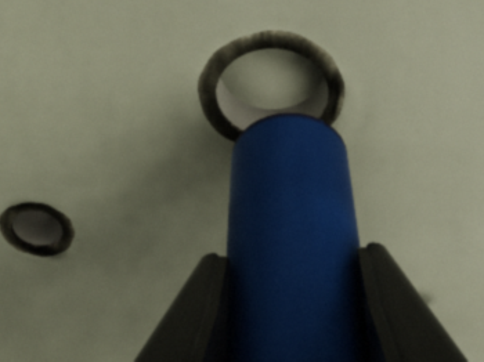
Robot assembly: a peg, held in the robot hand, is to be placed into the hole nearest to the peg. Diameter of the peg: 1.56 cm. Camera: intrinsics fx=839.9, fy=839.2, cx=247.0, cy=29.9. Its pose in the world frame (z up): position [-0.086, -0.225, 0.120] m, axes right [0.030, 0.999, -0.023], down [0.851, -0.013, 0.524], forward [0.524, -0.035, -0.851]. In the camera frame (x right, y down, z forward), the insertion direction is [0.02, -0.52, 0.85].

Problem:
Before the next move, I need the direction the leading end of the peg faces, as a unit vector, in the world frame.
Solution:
[0.02, -0.01, -1.00]

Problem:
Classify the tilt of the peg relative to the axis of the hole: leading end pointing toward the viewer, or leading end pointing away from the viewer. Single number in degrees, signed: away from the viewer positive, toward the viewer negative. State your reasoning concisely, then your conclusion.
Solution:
If it were straight, the peg would be seen about 40° from end-on
It's seen about 39° from end-on
Its tail end leans 40 - 39 = 1° toward the viewer, so its leading end points away from the viewer
=> +1

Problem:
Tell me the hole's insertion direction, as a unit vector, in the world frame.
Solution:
[0.00, 0.00, -1.00]

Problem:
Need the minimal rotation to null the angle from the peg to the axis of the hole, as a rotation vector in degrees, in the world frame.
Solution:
[1, 1, 0]

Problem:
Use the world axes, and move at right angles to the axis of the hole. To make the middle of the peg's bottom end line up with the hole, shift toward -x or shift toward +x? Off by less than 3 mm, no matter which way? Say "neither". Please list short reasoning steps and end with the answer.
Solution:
Move to the right ≈ -2.3 mm, along [0.00, 1.00, 0.00]
Move away from the viewer ≈ 1.7 mm, along [1.00, 0.00, 0.00]
x: -2.3 × 0.0 + 1.7 × 1.0 = 1.7 mm
=> neither
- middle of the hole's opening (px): (272, 95)
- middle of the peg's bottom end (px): (289, 157)
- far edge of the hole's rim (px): (273, 140)
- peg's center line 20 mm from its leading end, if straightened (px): (292, 271)
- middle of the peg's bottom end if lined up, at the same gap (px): (272, 167)
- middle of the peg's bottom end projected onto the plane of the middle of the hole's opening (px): (287, 86)
